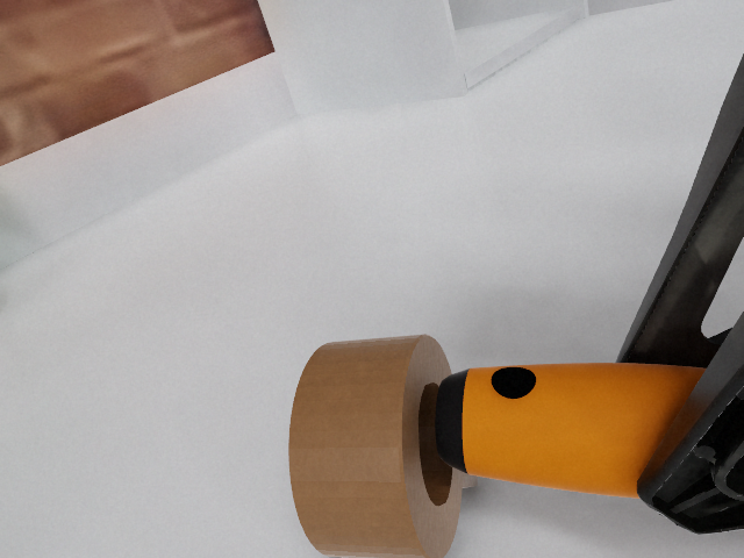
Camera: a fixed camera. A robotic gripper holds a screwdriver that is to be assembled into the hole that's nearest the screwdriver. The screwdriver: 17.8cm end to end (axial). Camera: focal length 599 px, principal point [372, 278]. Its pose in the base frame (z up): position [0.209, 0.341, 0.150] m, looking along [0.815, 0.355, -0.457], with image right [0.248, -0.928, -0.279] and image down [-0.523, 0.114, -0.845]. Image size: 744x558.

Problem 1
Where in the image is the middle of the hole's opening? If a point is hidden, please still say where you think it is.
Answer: [436, 442]
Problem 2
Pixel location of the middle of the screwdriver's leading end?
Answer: [442, 418]
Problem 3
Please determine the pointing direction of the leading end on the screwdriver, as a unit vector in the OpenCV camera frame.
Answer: [-0.95, 0.02, 0.31]
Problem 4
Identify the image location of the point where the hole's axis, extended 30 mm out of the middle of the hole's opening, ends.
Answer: [571, 440]
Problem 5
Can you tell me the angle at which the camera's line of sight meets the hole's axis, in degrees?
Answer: 74
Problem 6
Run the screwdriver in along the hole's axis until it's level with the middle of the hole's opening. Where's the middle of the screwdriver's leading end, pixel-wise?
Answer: [424, 419]
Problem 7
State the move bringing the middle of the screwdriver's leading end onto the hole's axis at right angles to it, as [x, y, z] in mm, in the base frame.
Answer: [2.8, 0.0, -10.0]
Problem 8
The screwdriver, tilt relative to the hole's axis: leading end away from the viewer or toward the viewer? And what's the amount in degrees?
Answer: 4° toward
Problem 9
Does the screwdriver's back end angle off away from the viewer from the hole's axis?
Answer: yes
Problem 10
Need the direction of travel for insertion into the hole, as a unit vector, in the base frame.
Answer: [0.00, 1.00, 0.00]
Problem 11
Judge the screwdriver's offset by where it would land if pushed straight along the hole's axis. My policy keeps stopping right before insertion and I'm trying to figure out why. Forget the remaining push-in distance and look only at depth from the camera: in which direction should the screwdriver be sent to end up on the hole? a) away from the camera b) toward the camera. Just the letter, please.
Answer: a
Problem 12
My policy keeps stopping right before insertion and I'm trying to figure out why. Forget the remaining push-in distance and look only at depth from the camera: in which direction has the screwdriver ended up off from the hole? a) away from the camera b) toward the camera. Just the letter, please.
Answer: b
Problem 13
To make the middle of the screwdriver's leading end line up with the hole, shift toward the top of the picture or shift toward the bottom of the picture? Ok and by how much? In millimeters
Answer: 5 mm down
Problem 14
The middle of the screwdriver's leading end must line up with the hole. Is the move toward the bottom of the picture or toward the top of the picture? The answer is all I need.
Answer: down
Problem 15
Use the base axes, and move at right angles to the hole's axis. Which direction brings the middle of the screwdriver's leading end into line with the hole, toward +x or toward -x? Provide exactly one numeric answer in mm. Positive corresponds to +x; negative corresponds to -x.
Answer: 3
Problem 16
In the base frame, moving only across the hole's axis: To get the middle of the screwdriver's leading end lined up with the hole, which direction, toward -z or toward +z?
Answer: -z
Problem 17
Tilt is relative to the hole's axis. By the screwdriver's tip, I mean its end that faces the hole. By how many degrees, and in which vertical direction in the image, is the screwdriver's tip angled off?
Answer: 5° up
